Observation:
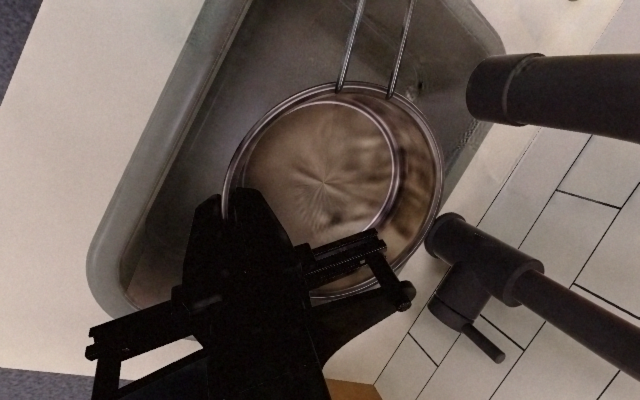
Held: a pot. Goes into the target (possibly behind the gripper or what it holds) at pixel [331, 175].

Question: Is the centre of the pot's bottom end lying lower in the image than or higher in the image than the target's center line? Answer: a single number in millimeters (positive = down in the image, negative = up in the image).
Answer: -3.2

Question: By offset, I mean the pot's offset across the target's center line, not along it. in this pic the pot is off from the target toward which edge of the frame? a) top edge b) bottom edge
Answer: a

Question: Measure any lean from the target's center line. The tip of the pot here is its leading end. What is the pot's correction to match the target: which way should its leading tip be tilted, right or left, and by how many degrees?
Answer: Left, 4 degrees

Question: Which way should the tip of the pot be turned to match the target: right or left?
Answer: Left

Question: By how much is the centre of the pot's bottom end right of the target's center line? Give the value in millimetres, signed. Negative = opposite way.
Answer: -12.3

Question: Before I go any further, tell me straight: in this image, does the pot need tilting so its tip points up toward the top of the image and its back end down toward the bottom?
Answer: No

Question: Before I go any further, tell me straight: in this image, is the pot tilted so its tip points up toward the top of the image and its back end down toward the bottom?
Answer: Yes

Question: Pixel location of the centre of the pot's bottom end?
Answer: (322, 182)

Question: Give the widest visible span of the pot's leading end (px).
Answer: 171 px

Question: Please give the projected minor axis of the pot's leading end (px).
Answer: 152 px

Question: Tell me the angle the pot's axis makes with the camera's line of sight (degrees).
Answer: 27 degrees

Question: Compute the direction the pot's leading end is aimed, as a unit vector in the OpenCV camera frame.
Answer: [-0.31, -0.39, 0.87]

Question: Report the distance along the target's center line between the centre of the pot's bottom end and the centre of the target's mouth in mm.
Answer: 17.5 mm

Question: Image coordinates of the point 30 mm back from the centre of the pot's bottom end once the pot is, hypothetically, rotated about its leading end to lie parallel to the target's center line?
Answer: (349, 203)

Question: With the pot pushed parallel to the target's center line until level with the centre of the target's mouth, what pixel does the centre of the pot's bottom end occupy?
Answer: (310, 172)
